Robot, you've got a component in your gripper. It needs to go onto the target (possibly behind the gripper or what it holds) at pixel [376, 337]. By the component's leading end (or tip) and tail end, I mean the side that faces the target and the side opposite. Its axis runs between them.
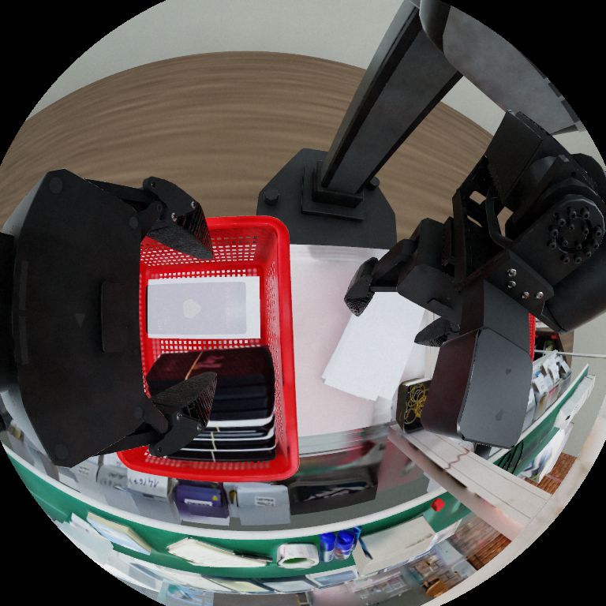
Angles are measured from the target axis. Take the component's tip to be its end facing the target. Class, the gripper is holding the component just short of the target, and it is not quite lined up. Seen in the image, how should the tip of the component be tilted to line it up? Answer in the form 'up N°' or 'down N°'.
up 7.5°
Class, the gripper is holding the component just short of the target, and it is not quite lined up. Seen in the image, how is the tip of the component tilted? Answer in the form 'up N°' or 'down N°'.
down 7.5°
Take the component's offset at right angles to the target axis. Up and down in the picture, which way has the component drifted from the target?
Up
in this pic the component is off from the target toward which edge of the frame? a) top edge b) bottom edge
a
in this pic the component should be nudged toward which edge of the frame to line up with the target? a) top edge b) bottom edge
b
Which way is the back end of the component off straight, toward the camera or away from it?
Toward the camera, by 12.4°.
